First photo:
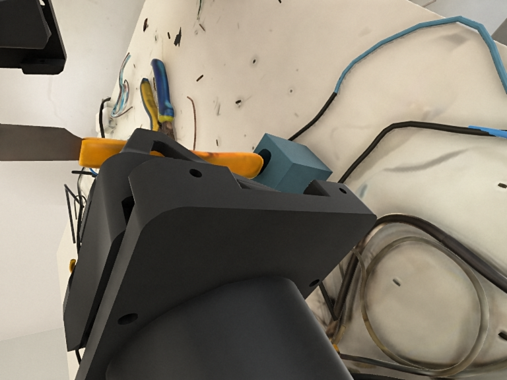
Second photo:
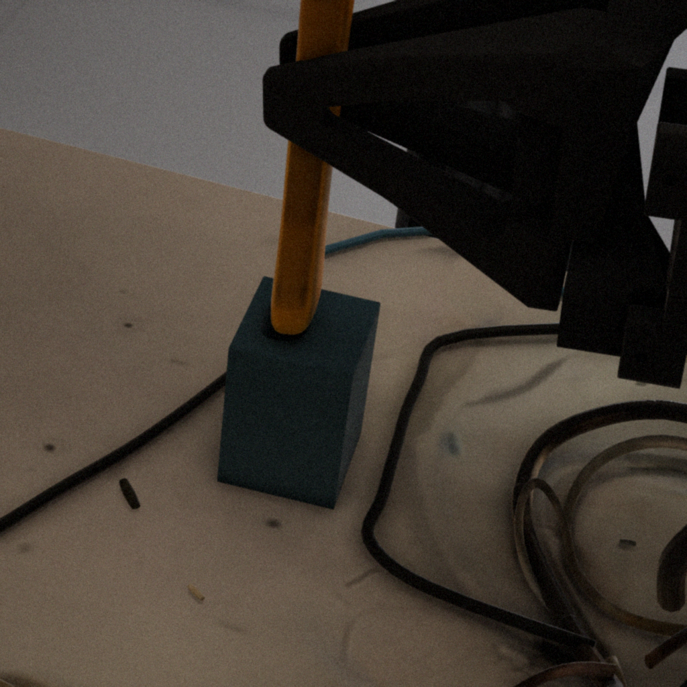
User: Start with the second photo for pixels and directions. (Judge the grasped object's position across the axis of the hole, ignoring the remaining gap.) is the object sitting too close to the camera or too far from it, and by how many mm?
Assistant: too close to the camera, 2.9 mm
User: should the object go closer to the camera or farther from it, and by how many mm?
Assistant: farther from the camera, 2.9 mm
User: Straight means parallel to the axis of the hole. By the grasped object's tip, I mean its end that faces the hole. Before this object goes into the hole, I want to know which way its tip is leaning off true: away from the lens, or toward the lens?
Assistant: Away from the lens
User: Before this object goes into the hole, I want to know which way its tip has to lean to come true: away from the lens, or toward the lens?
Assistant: Toward the lens
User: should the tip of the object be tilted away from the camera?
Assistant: no
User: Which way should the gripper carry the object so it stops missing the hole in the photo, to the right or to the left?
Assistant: It should carry it to the left.
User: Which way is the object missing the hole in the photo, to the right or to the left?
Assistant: It's missing it to the right.
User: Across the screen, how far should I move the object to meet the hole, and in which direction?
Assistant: 1.3 mm to the left
